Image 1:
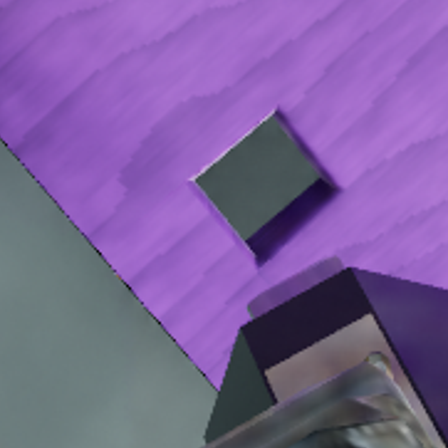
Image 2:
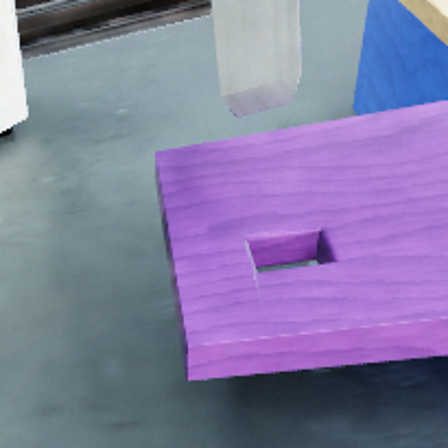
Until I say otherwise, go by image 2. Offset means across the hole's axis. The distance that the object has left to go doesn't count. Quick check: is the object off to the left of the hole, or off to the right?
It's off to the left.

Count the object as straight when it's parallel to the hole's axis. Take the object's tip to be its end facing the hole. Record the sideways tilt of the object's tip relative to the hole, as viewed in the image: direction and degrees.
Right, 9°

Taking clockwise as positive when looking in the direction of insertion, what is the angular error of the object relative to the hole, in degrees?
8°

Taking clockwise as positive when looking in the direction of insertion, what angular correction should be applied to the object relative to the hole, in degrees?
-8°

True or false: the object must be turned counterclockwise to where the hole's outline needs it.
True

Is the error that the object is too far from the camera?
No

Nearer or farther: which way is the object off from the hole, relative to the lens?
Nearer
